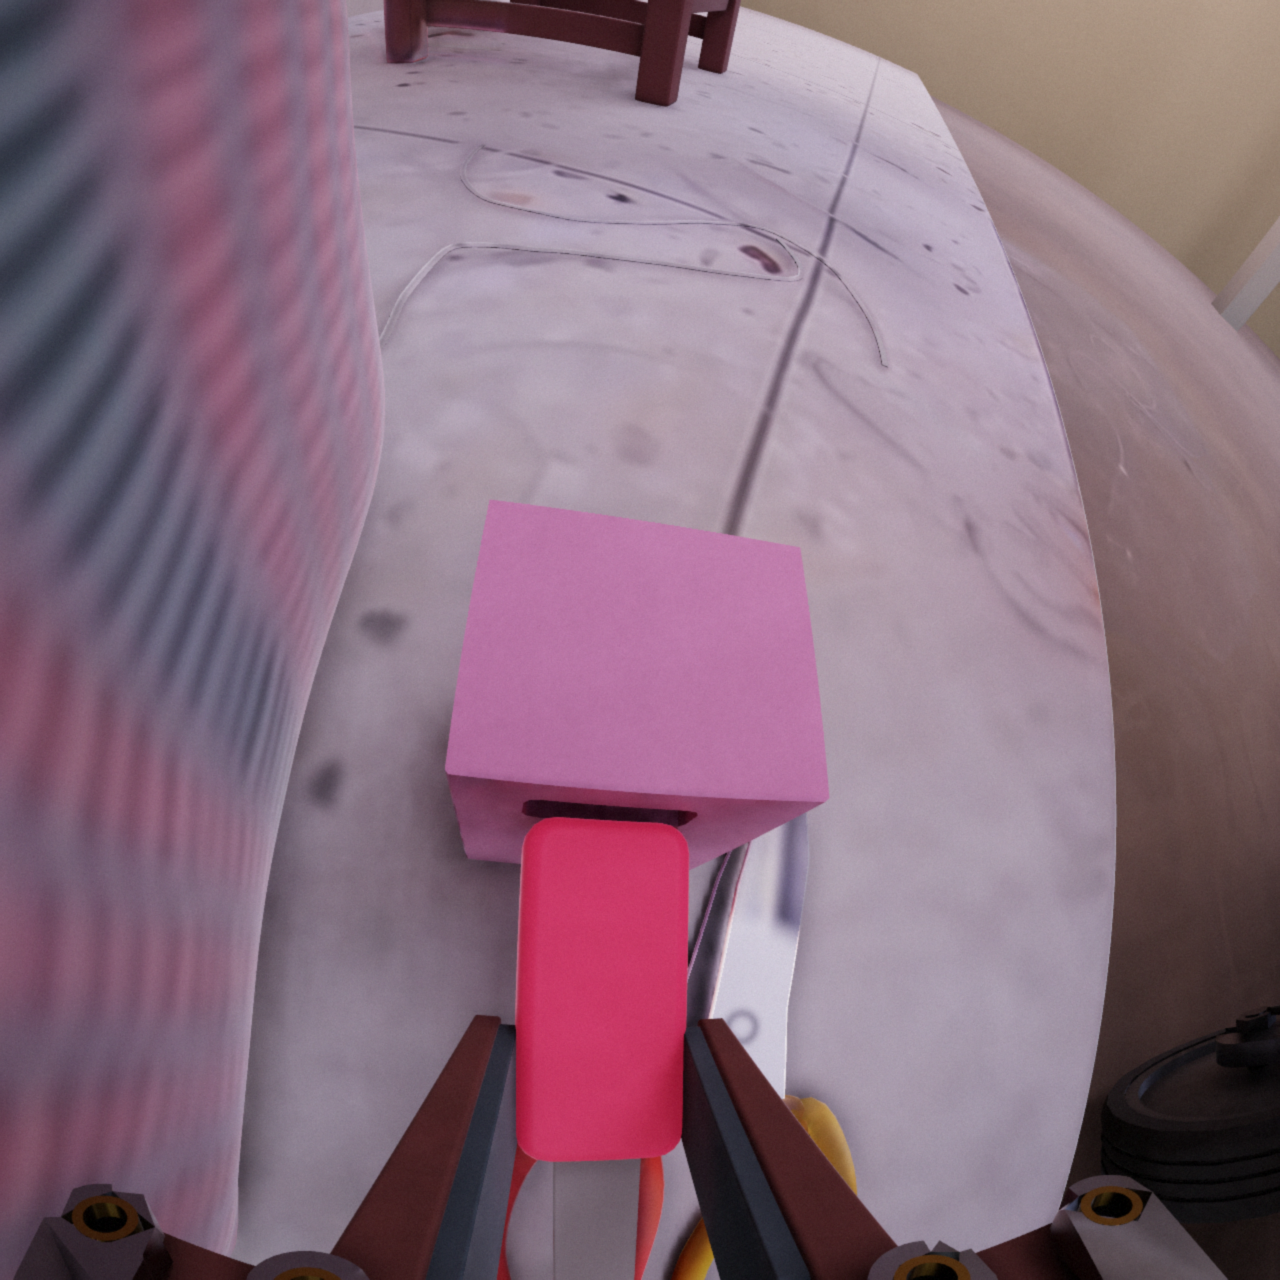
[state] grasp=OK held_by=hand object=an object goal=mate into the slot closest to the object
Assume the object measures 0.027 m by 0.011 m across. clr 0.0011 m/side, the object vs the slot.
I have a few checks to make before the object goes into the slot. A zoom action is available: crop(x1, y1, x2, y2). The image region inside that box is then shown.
crop(280, 560, 1000, 1280)
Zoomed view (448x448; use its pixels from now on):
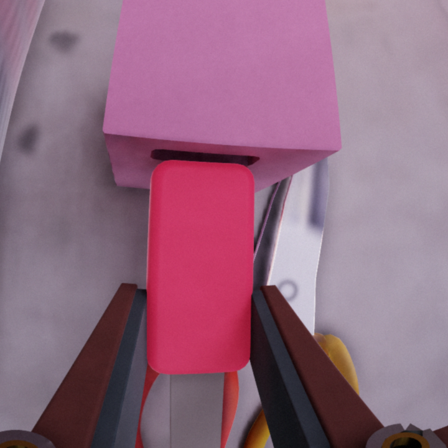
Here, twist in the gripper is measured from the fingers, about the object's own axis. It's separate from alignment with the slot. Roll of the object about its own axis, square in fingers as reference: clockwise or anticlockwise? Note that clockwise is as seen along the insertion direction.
clockwise
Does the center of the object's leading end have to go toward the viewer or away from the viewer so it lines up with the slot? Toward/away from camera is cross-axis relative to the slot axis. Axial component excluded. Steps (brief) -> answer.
Leading end at (202, 163), slot at (204, 158)
Gap along the axis ≈ 1.8 mm
Pushed straight in, it lands at (203, 156)
Its miss has a component of 1.9 px toward the viewer
Scale that way ≈ 0.83 px/mm
Offset = 1.9 / 0.83 = 2.3 mm
Answer: away
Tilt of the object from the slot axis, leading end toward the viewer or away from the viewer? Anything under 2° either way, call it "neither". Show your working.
If it were straight, the object would be seen about 78° from end-on
It's seen about 84° from end-on
Its back end leans 84 - 78 = 6° away from the viewer, so its leading end points toward the viewer
Answer: toward
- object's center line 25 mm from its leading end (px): (200, 255)
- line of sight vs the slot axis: 77°
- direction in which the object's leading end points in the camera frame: [0.02, -0.92, 0.38]
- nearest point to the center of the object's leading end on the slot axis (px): (204, 164)
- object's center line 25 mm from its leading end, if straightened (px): (200, 256)
